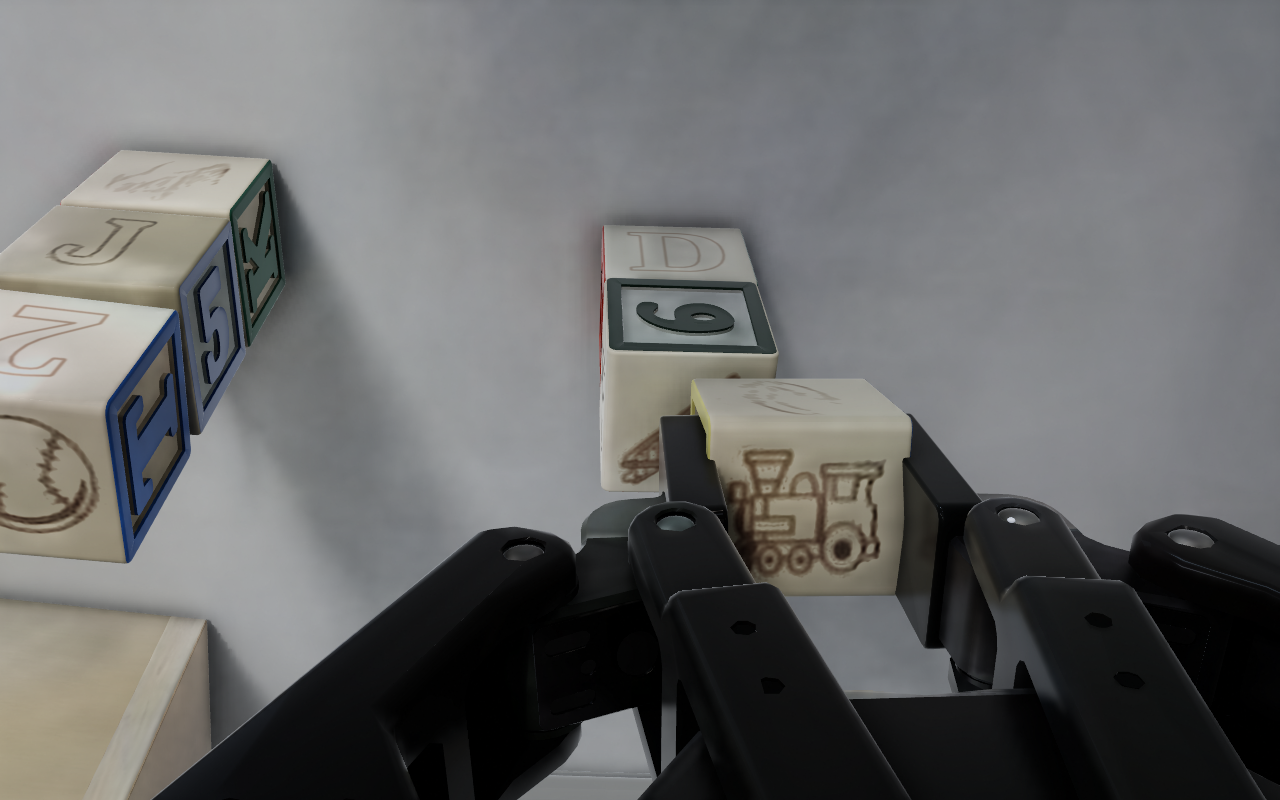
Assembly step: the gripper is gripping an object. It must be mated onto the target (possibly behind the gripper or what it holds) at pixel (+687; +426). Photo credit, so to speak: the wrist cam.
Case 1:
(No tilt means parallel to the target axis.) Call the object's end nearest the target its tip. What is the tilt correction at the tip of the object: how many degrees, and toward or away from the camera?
18° toward the camera
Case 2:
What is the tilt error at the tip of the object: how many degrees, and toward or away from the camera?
18° away from the camera
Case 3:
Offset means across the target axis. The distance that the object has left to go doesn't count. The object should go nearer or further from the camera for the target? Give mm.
Nearer, 4.9 mm.
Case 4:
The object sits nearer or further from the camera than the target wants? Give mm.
Further, 4.9 mm.
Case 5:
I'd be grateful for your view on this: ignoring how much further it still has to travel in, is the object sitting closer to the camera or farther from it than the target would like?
farther
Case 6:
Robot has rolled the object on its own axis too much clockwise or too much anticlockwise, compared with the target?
anticlockwise
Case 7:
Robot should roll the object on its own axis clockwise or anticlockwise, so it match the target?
clockwise
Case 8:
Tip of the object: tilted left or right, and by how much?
Left by 4°
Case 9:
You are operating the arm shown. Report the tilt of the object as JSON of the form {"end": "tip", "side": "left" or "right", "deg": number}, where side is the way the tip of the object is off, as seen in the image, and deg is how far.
{"end": "tip", "side": "left", "deg": 4}
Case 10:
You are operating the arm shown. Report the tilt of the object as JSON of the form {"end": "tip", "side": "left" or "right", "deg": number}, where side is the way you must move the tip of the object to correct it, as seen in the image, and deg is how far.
{"end": "tip", "side": "right", "deg": 4}
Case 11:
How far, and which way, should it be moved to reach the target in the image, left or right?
14.0 mm left
